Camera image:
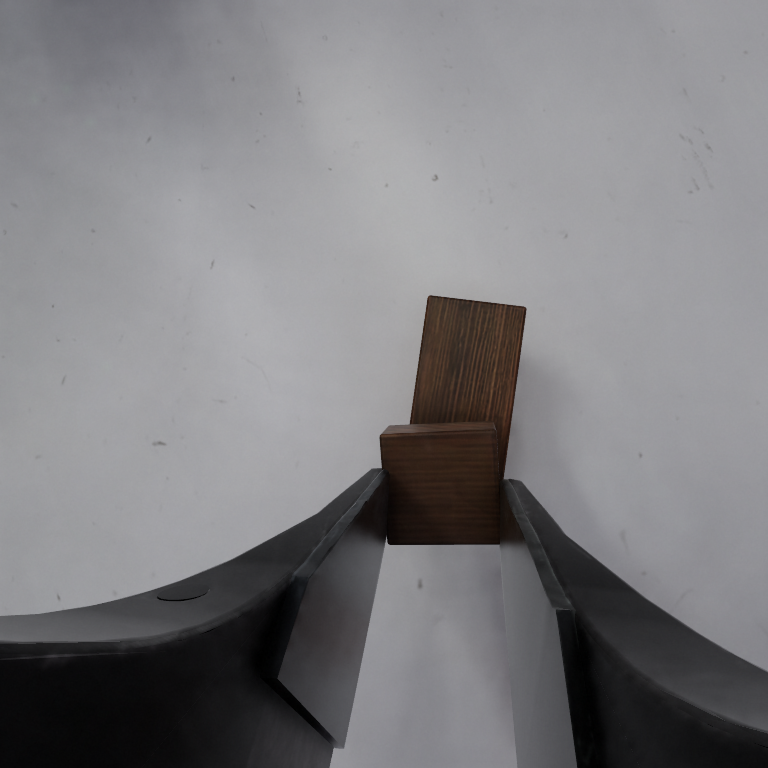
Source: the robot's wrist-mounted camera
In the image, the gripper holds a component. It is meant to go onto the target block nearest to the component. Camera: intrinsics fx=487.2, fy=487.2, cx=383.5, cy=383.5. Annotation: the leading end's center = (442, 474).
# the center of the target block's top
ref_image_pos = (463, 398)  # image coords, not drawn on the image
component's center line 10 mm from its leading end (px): (441, 484)
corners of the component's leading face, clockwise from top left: (387, 424), (493, 420), (499, 524), (394, 525)
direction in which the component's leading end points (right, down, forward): [0.16, -0.09, 0.98]
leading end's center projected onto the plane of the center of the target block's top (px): (442, 471)
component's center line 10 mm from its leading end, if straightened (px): (443, 479)
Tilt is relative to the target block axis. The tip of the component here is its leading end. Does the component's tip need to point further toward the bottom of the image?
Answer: Yes
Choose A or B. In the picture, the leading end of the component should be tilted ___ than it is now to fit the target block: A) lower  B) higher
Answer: A
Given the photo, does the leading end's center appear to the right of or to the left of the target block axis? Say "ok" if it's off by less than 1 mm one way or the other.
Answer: left
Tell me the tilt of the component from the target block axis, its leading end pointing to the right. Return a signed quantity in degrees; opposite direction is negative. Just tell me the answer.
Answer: 4
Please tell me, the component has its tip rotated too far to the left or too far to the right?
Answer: Too far to the right.
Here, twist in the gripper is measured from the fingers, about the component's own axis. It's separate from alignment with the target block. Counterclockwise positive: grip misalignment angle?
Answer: +5°
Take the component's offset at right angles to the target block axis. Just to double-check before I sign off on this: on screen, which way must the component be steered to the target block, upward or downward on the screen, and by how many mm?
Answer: Upward, 21.6 mm
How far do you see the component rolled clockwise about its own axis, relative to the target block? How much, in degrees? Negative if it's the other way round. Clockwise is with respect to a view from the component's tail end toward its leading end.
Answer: -12
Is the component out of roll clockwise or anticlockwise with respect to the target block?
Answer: anticlockwise
